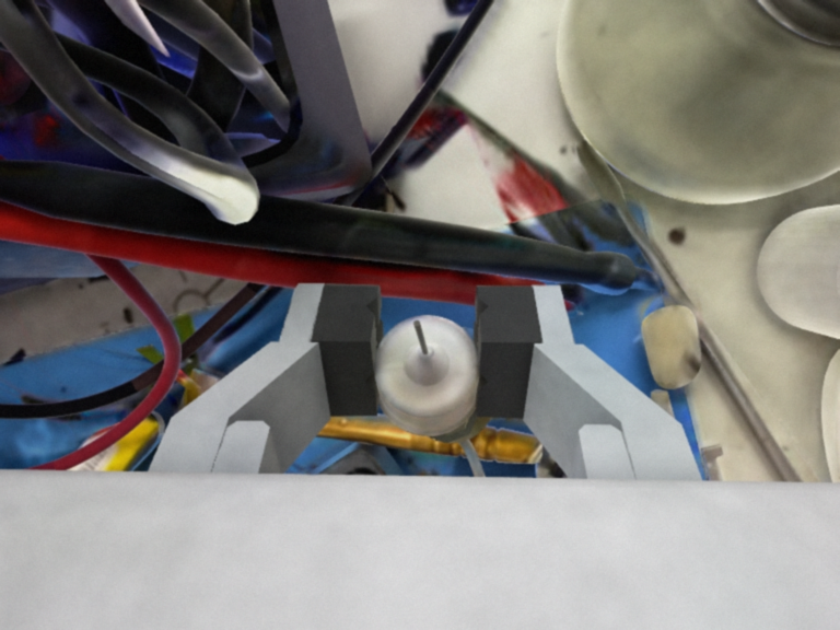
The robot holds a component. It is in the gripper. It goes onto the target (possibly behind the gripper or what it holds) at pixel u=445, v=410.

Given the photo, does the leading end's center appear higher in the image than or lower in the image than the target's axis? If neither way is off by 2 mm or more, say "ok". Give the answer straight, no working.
higher
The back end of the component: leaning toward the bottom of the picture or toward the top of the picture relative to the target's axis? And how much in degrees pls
up, 26°
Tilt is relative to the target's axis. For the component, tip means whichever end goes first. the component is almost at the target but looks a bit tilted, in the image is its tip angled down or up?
its tip is angled down.
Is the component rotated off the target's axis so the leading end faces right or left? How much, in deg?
left, 5°
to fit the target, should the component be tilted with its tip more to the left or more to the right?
right
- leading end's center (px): (428, 382)
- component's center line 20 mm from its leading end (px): (425, 350)
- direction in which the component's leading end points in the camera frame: [0.03, 0.35, 0.94]
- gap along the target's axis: 1.4 cm
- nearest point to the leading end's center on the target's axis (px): (439, 429)
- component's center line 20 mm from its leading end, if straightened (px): (413, 409)
